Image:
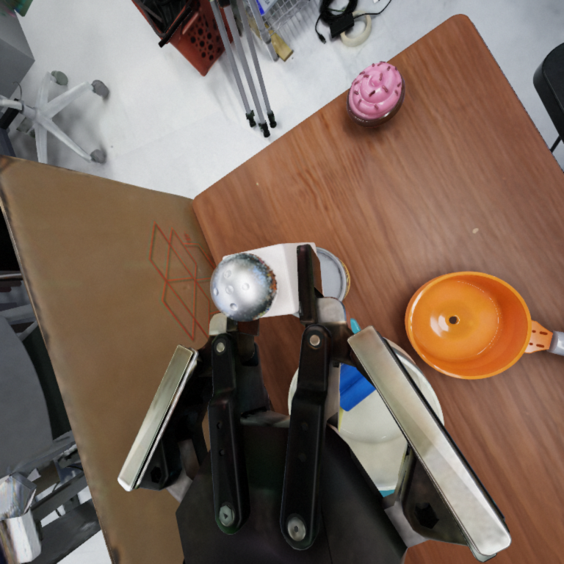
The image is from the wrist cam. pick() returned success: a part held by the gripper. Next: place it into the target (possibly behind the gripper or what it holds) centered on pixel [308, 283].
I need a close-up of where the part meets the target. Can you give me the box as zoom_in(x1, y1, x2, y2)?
zoom_in(190, 130, 430, 370)
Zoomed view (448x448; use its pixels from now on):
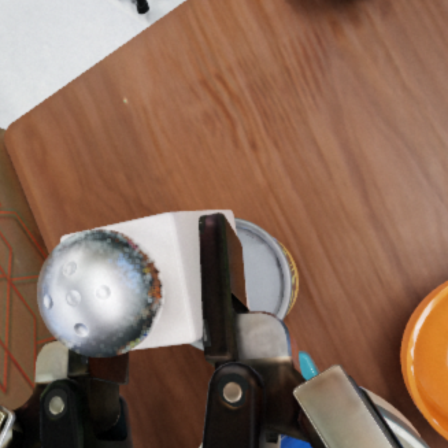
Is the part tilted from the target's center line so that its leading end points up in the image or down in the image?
up
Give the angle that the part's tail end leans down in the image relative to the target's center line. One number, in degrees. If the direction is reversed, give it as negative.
3
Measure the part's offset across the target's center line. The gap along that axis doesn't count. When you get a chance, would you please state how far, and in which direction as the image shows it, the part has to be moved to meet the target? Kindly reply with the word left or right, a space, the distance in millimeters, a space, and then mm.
left 6.3 mm
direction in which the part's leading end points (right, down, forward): [0.32, -0.09, 0.94]
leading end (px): [192, 270]
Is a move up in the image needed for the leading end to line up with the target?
no
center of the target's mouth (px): [220, 285]
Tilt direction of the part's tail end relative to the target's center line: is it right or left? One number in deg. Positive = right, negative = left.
1
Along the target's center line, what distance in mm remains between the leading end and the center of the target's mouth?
Can't tell exactly when looking along the axis: probably 52 to 76 mm. A side view would settle it.
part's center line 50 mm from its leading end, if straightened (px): [129, 272]
